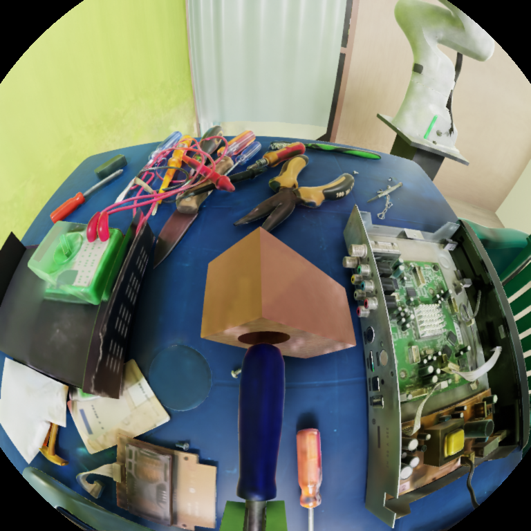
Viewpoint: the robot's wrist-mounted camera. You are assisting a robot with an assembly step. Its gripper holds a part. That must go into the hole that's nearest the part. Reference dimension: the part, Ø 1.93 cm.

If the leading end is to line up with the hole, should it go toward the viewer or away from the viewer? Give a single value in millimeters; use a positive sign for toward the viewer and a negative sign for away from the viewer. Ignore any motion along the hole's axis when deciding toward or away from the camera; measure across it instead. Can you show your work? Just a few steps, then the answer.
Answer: Leading end at [264, 345], hole at [264, 338]
Gap along the axis ≈ 2.4 mm
Pushed straight in, it lands at [264, 340]
Its miss has a component of 1.6 px away from the viewer
Scale that way ≈ 0.56 px/mm
Offset = 1.6 / 0.56 = 2.9 mm
So: +2.9
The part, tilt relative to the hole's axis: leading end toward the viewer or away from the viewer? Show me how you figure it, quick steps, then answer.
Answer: If it were straight, the part would be seen about 76° from end-on
It's seen about 68° from end-on
Its tail end leans 76 - 68 = 8° toward the viewer, so its leading end points away from the viewer
So: away
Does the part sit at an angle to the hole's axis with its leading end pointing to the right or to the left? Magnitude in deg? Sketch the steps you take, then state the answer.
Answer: Leading end at [264, 345]
50 mm back along its center line: [258, 454]
If it were straight, that would be at [268, 452]
The difference has a component of 9.3 px to the left
At about 2.47 px/mm, that's 9.3 / 2.47 = 3.8 mm
Its tail end leans asin(3.8 / 50) = 4° that way, so its leading end points to the right
So: right, 4°
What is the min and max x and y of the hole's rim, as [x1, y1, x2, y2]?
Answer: [237, 331, 290, 345]
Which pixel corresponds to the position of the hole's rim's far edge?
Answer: [264, 345]
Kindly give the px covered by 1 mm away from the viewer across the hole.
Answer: 0.6
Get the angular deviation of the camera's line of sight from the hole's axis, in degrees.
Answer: 75°
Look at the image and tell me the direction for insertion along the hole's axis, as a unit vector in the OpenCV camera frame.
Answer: [-0.03, -0.83, 0.56]
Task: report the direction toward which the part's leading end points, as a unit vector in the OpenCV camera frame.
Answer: [0.04, -0.74, 0.68]
